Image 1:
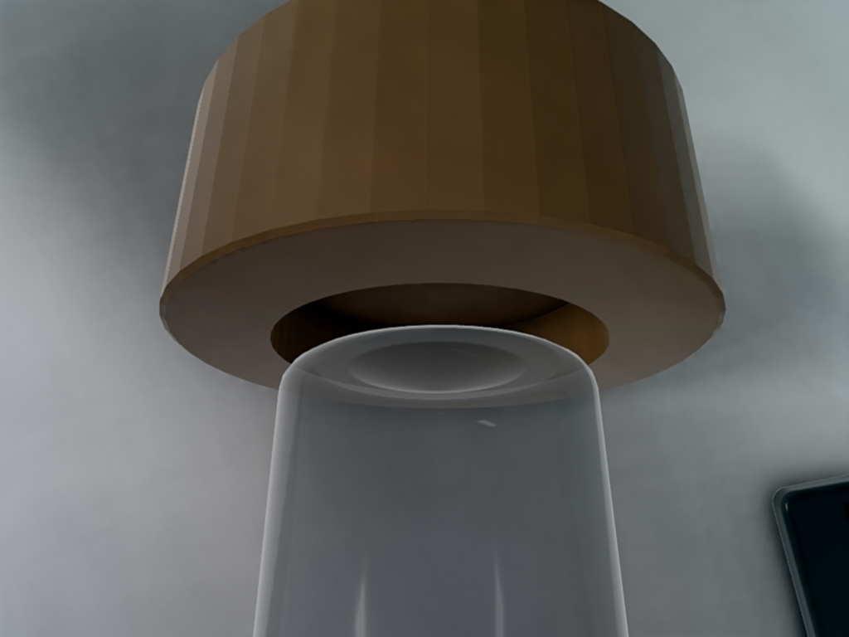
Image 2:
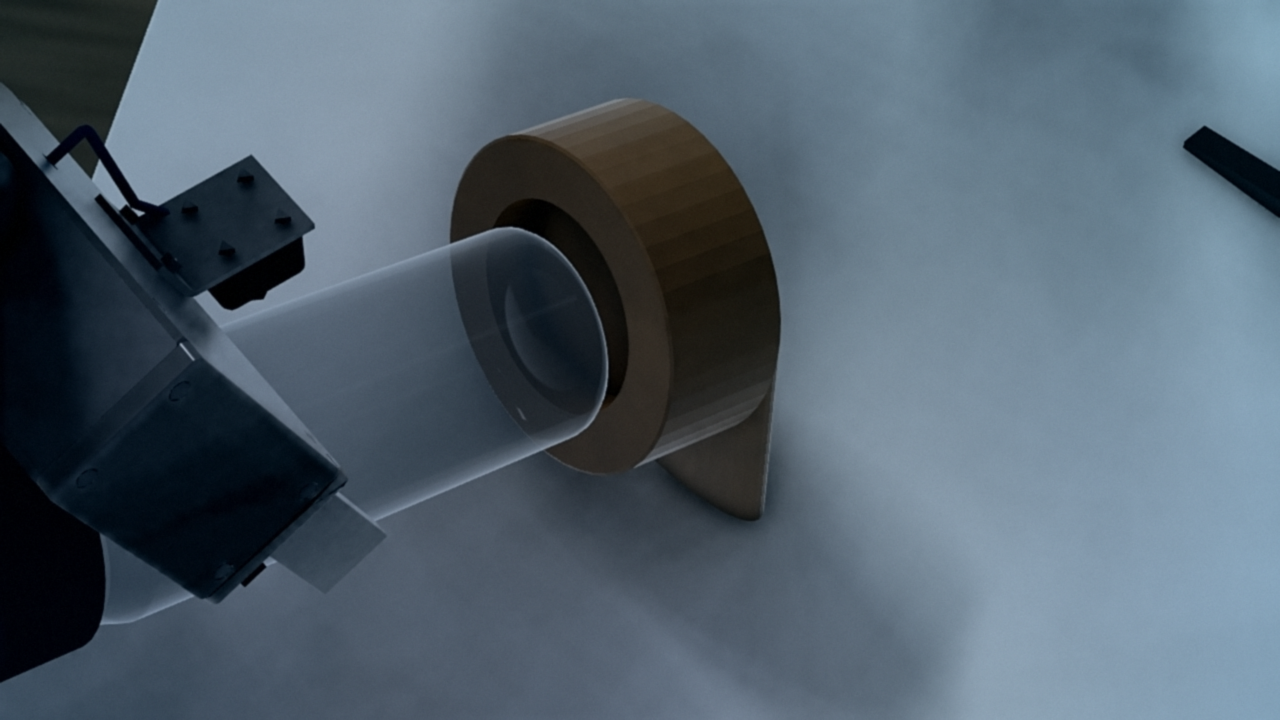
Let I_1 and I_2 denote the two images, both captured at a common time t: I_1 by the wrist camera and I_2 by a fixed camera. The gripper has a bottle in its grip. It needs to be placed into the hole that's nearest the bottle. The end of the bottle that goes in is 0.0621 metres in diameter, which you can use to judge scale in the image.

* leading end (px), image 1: (437, 370)
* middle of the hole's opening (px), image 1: (438, 352)
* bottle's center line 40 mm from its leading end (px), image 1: (439, 586)
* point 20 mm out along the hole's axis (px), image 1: (438, 458)
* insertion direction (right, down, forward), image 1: [0.01, -0.93, 0.37]
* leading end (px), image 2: (545, 328)
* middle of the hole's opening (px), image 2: (555, 307)
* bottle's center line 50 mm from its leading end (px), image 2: (402, 383)
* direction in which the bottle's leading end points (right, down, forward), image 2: [0.76, -0.31, 0.58]
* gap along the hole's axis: 1.3 mm
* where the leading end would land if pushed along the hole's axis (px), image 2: (548, 327)
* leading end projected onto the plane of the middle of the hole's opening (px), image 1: (437, 364)
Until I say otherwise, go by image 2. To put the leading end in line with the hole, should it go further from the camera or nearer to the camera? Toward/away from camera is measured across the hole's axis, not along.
nearer
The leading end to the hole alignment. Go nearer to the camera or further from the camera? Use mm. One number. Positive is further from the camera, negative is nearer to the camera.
-6.7
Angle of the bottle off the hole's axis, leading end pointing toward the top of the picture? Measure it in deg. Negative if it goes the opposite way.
0
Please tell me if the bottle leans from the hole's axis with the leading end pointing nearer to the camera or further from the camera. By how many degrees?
0°
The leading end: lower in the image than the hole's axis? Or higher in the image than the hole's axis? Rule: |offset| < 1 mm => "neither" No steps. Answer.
lower
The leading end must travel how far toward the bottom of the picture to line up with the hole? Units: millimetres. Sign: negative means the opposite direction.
-4.4
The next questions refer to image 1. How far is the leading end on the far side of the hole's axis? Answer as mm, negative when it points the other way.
8.0
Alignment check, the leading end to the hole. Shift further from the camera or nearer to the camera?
nearer
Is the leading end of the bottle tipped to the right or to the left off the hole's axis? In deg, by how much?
left, 1°
